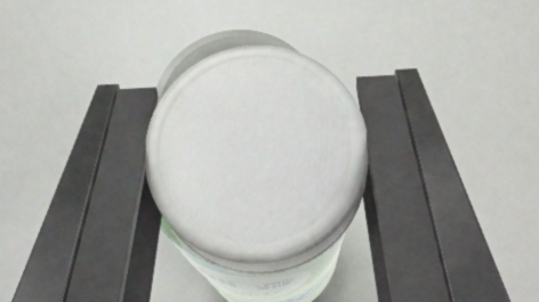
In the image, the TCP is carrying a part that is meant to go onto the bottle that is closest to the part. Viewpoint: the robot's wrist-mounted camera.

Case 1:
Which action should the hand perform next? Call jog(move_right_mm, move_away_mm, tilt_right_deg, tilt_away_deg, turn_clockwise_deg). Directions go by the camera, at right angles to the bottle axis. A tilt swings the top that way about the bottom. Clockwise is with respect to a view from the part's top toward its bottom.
jog(-1.9, 12.9, 1, 1, 0)
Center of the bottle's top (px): (237, 107)
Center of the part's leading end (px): (259, 164)
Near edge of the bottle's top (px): (255, 191)
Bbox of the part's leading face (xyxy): [154, 66, 365, 273]
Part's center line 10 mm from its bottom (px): (256, 150)
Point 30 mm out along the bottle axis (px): (222, 46)
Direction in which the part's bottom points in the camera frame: [0.07, 0.39, 0.92]
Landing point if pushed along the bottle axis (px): (260, 166)
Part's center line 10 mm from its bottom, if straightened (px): (256, 149)
